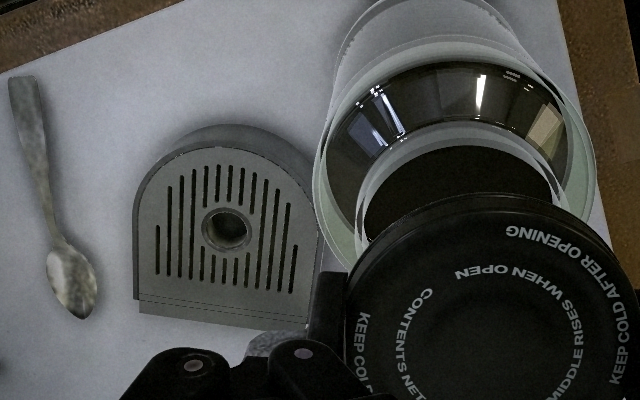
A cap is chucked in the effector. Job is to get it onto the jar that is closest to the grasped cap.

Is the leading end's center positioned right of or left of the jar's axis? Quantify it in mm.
Right, 0.1 mm

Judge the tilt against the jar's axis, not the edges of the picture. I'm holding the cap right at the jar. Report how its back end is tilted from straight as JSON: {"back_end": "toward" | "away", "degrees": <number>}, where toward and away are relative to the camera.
{"back_end": "toward", "degrees": 6}

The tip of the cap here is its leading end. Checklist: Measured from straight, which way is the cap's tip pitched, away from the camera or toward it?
The tip is pitched 6° away from the camera.

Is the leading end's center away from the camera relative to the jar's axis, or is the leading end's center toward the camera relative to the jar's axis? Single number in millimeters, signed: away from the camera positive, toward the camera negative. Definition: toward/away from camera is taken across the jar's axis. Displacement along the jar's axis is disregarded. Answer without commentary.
3.6

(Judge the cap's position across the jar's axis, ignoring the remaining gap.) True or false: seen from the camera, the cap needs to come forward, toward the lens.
True
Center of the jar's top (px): (461, 238)
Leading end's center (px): (481, 328)
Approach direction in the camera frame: [0.09, -0.42, 0.90]
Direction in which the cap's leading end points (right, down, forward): [0.06, -0.32, 0.94]
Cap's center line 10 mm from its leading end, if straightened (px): (487, 355)
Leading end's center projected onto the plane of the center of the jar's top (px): (464, 249)
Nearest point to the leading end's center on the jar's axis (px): (478, 316)
